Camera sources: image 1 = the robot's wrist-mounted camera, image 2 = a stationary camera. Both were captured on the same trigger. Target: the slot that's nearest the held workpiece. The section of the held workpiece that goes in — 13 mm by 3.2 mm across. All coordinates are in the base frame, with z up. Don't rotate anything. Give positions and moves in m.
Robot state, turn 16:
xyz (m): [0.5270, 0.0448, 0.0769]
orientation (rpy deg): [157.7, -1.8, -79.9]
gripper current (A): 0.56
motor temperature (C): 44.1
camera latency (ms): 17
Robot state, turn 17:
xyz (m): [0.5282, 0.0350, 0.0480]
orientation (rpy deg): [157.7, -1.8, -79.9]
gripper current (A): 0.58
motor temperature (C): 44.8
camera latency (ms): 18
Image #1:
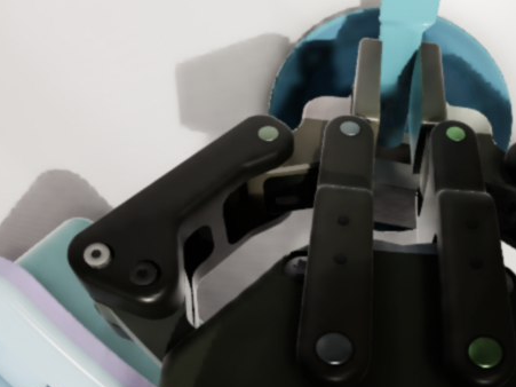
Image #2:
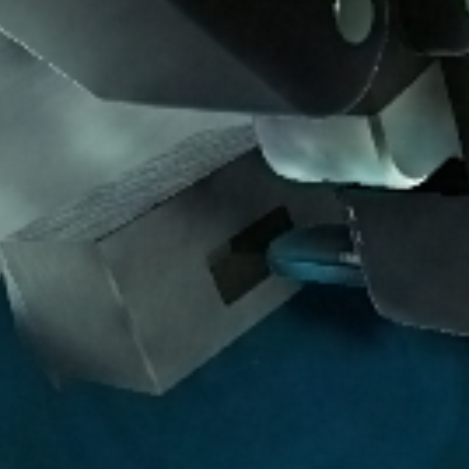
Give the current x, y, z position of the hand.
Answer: [0.5282, 0.0350, 0.0480]
